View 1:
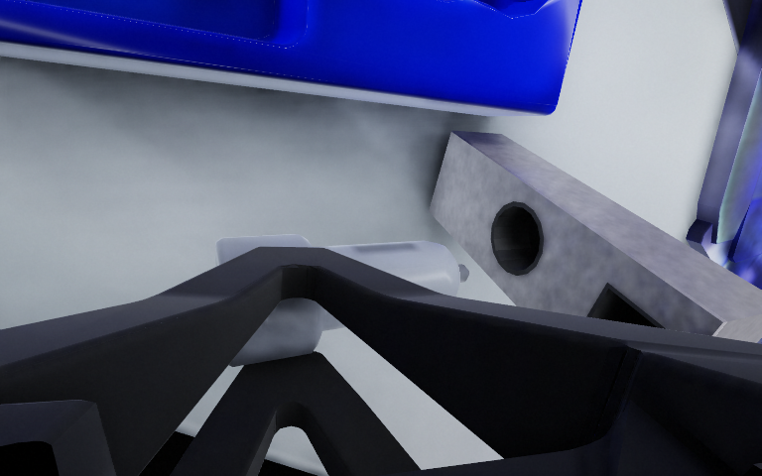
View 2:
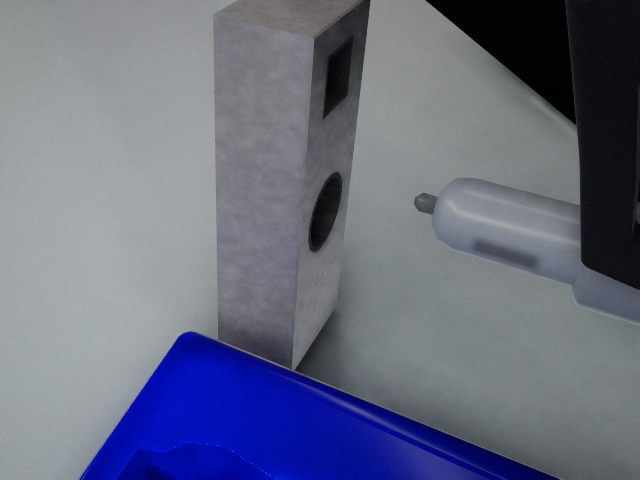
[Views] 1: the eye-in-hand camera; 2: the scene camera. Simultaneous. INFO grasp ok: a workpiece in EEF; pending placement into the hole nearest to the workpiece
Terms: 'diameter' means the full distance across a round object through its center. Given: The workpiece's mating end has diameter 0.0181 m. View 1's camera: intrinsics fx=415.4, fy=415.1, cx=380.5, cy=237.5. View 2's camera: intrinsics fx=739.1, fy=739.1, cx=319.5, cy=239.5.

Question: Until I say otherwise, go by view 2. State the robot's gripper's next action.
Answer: Shift the workpiece 9.5 mm toward the bottom of the picture and 2.5 mm further from the camera. Then push it straight in.
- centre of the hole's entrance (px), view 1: (515, 238)
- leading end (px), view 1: (467, 272)
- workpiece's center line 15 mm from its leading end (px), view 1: (417, 278)
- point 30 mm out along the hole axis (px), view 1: (428, 244)
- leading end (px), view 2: (415, 200)
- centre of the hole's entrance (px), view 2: (325, 212)
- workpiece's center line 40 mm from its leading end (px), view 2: (577, 246)
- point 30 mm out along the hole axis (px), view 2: (435, 246)
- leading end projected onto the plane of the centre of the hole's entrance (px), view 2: (333, 176)
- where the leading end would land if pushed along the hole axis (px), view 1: (530, 266)
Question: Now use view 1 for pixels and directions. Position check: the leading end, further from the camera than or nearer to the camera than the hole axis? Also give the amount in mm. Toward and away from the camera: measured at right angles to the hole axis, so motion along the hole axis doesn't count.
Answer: nearer, 5.2 mm
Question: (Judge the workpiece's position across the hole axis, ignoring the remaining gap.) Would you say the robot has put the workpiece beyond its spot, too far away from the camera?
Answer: No
